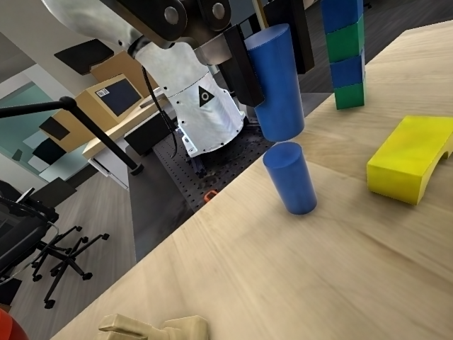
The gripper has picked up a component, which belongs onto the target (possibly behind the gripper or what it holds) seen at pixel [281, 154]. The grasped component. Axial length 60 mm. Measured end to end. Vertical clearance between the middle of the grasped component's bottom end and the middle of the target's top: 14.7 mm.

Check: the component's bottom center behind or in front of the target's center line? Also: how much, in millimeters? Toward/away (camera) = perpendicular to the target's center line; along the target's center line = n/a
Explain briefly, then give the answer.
Bottom at [283, 128], target at [281, 154]
Gap along the axis ≈ 14.7 mm
Pushed straight on, it lands at [288, 144]
Its miss has a component of 6.5 px away from the viewer
Scale that way ≈ 0.77 px/mm
Offset = 6.5 / 0.77 = 8.4 mm
Answer: 8.4 mm behind

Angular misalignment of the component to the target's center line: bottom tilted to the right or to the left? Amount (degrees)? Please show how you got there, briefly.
Bottom at [283, 128]
50 mm back along its center line: [264, 56]
If it were straight, that would be at [258, 57]
The difference has a component of 6.3 px to the right
At about 1.92 px/mm, that's 6.3 / 1.92 = 3.3 mm
Its back end leans asin(3.3 / 50) = 4° that way, so its bottom points to the left
Answer: 4° left

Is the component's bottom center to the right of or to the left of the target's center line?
right

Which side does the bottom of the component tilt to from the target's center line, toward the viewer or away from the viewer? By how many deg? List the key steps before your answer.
If it were straight, the component would be seen about 60° from end-on
It's seen about 54° from end-on
Its back end leans 60 - 54 = 6° toward the viewer, so its bottom points away from the viewer
Answer: 6° away

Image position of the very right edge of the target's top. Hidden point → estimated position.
[301, 146]

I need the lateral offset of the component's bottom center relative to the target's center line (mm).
11.3
